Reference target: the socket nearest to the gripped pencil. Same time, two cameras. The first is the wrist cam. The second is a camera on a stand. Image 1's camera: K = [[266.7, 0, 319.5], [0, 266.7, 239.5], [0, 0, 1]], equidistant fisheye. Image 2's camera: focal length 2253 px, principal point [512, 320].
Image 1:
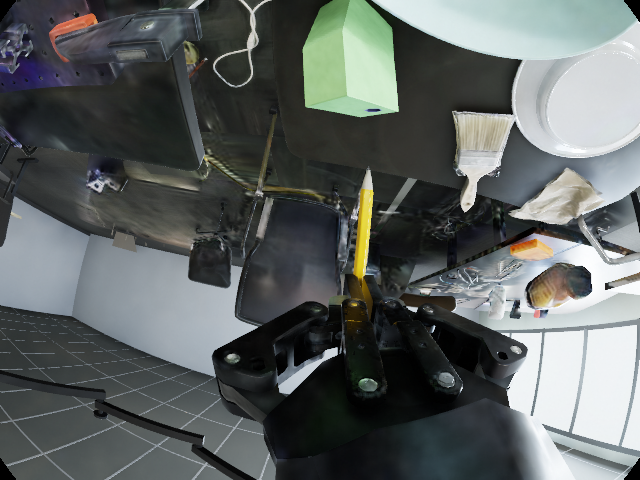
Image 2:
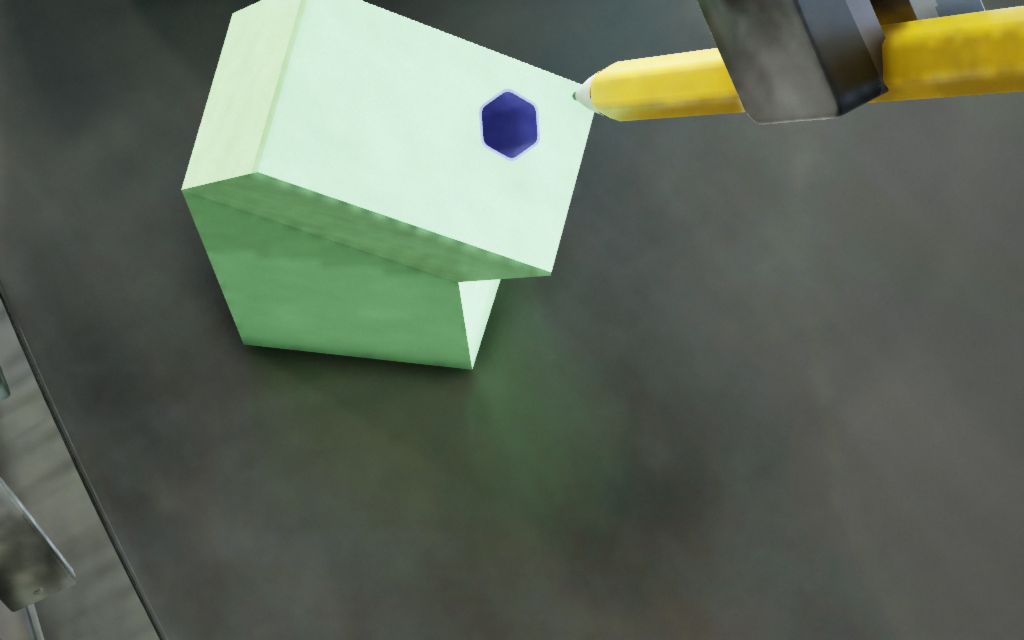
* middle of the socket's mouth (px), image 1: [373, 110]
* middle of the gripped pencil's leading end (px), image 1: [368, 165]
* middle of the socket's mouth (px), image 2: [509, 124]
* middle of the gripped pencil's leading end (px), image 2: [574, 96]
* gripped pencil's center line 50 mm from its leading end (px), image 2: [739, 79]
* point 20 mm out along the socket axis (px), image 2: [568, 111]
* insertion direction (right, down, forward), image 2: [-0.41, 0.01, 0.91]
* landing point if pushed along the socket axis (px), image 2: [474, 119]
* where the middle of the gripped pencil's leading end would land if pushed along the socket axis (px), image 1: [366, 109]

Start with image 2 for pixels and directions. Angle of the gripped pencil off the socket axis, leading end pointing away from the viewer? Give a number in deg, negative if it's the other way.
5

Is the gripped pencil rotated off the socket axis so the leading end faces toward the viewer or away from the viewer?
away

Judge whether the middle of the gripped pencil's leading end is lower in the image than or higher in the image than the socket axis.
higher

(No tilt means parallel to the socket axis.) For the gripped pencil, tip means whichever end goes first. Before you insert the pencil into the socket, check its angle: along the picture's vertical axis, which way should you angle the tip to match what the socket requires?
Down

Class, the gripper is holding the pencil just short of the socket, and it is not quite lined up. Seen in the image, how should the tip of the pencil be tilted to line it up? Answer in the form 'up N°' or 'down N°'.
down 3°

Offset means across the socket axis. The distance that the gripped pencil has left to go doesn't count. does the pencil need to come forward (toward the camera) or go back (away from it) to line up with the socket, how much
back, 5.4 mm

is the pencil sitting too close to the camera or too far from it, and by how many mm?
too close to the camera, 5.4 mm
